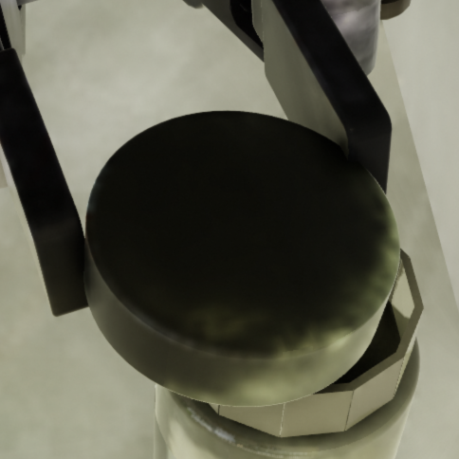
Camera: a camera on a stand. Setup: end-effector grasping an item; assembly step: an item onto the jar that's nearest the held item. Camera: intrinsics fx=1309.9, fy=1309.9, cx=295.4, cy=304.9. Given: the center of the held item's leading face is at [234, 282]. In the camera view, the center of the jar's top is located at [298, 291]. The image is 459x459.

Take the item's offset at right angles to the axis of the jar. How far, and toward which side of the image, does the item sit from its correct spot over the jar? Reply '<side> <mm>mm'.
left 9.8mm
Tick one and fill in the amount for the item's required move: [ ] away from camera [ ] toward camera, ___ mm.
Away from camera, 3.2 mm
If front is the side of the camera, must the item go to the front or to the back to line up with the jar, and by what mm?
To the back, 3.2 mm.
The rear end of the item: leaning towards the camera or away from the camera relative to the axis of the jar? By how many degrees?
towards, 2 degrees
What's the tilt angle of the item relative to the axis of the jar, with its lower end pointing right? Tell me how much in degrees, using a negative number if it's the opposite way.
-4
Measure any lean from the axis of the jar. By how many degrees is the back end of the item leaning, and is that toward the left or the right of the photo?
4°, toward the right.
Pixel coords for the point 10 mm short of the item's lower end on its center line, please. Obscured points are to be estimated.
[242, 242]
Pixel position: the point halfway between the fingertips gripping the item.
[228, 229]
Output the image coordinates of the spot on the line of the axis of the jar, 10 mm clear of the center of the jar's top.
[304, 249]
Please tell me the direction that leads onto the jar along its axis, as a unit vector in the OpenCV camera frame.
[-0.09, 0.60, 0.80]
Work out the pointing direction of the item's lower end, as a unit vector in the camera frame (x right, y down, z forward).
[-0.16, 0.56, 0.82]
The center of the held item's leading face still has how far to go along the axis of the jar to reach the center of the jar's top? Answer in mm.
4.5 mm
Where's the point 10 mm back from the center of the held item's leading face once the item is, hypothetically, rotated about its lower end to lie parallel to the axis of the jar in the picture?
[237, 239]
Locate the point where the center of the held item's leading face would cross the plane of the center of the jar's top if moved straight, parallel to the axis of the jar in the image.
[232, 300]
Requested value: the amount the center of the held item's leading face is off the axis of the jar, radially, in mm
10.3 mm
